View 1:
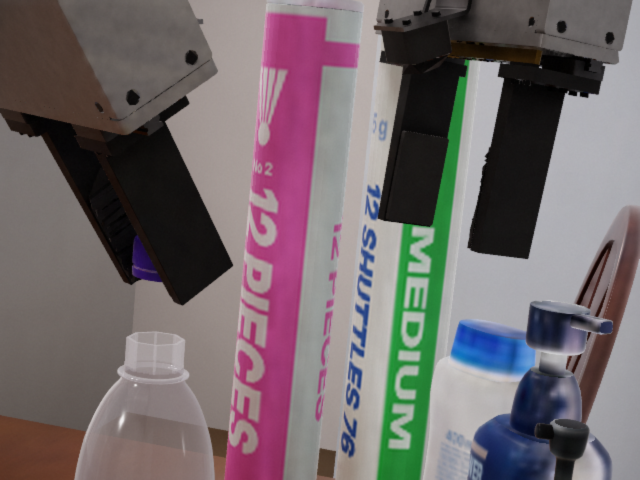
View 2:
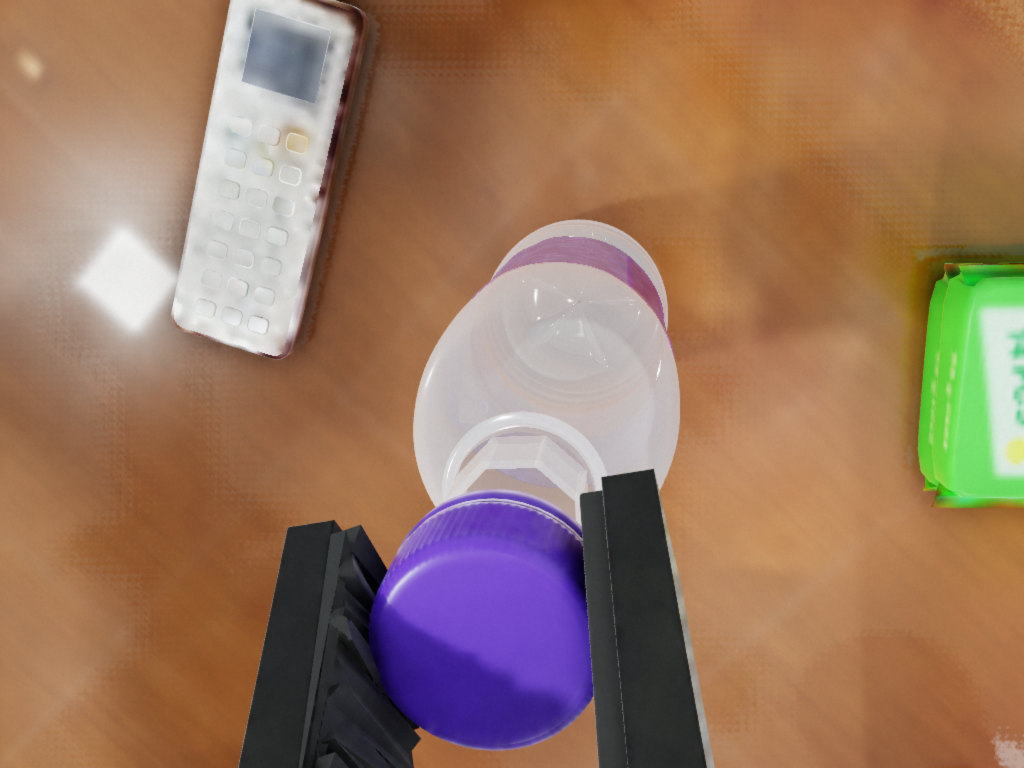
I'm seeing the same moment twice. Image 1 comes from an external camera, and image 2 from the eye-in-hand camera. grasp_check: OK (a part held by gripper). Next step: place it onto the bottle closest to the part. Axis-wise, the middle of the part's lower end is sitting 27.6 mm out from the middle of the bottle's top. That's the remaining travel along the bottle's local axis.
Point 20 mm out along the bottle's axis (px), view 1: [159, 292]
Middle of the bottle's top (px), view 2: [514, 526]
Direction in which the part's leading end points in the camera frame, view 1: [-0.08, 0.98, 0.17]
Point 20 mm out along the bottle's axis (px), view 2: [499, 580]
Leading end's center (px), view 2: [501, 588]
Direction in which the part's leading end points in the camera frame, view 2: [0.12, -0.27, 0.96]
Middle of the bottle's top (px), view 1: [155, 338]
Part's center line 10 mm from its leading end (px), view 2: [491, 624]
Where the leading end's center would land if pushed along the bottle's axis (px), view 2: [522, 512]
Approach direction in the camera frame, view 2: [0.12, -0.25, 0.96]
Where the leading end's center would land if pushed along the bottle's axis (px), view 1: [162, 338]
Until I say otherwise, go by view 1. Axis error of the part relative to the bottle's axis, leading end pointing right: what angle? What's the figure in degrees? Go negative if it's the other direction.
0.7
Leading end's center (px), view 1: [167, 275]
